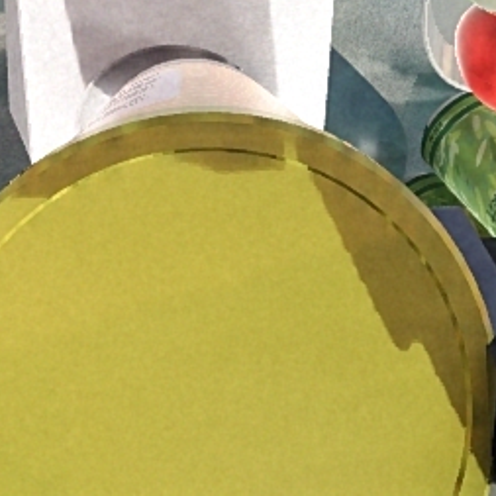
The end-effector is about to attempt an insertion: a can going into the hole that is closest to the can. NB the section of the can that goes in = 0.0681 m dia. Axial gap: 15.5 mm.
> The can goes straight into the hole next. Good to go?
Not yet. Tilt the can's tail end 24° to the far side, pivoting on its leading end. Shift the can 6.8 mm left. Then push it straight in.

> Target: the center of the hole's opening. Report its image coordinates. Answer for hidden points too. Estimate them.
[172, 132]

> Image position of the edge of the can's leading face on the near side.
[190, 57]

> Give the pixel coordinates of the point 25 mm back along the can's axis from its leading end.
[192, 167]

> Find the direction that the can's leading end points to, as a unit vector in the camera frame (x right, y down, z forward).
[-0.11, 0.00, 0.99]

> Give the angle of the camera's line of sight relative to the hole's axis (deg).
32

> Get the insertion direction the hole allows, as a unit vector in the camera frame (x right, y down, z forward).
[-0.11, -0.41, 0.90]

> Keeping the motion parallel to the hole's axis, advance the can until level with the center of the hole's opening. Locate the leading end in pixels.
[191, 131]
